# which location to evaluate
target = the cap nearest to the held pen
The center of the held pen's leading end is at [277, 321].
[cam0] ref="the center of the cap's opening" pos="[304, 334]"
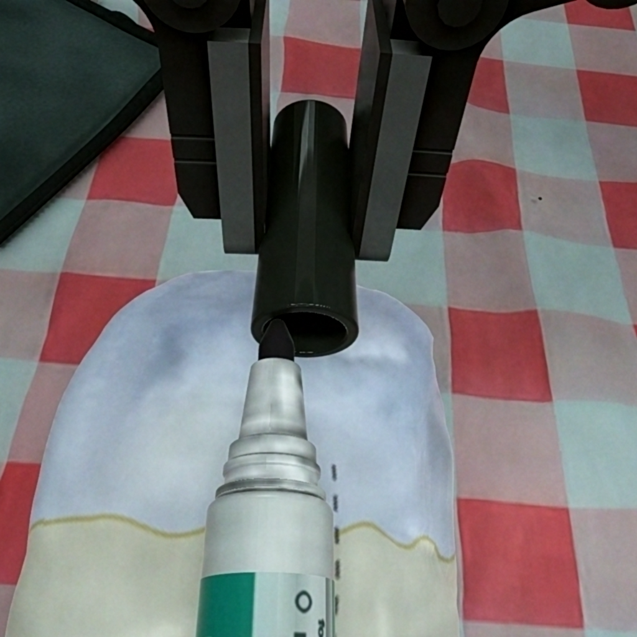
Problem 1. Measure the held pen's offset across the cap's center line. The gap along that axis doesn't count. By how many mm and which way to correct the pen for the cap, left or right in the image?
4.1 mm right

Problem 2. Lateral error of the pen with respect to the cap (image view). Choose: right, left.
Left

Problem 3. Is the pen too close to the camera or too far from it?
Too close

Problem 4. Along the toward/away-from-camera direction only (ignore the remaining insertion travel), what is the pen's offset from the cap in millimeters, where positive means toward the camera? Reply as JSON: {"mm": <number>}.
{"mm": 3.9}

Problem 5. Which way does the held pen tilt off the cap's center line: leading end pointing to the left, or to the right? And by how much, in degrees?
left, 1 deg

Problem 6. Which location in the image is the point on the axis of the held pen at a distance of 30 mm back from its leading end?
[269, 534]

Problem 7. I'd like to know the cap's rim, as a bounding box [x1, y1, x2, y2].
[262, 312, 346, 353]

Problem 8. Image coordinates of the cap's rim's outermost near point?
[306, 312]

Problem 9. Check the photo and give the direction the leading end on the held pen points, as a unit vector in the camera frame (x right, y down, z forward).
[0.00, -0.87, 0.49]

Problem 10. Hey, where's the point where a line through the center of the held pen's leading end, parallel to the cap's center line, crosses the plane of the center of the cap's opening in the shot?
[277, 320]

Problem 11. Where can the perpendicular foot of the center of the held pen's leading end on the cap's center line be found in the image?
[304, 335]
